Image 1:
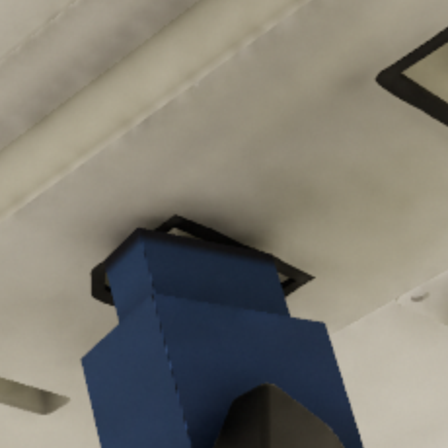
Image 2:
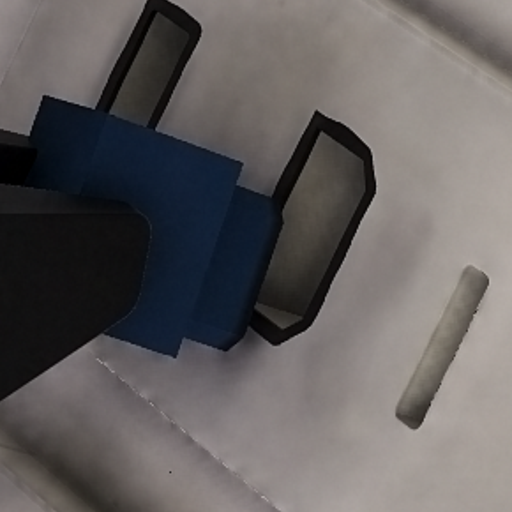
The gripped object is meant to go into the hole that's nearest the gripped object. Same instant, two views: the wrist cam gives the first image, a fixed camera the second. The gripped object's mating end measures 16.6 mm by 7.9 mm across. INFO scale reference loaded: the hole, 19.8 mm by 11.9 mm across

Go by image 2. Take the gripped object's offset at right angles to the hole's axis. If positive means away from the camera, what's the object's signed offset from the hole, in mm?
+5 mm
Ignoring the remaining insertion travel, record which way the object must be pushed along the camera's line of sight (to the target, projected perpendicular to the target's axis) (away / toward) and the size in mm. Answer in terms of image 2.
Toward, 5 mm
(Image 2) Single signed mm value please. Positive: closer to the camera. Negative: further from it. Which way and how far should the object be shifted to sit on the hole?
5
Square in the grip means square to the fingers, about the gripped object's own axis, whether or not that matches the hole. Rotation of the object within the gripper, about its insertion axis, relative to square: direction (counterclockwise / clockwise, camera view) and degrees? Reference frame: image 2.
counterclockwise, 13°
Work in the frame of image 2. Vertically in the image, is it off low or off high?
Low
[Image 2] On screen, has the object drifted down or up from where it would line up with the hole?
Down
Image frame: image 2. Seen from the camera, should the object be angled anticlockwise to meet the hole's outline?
No
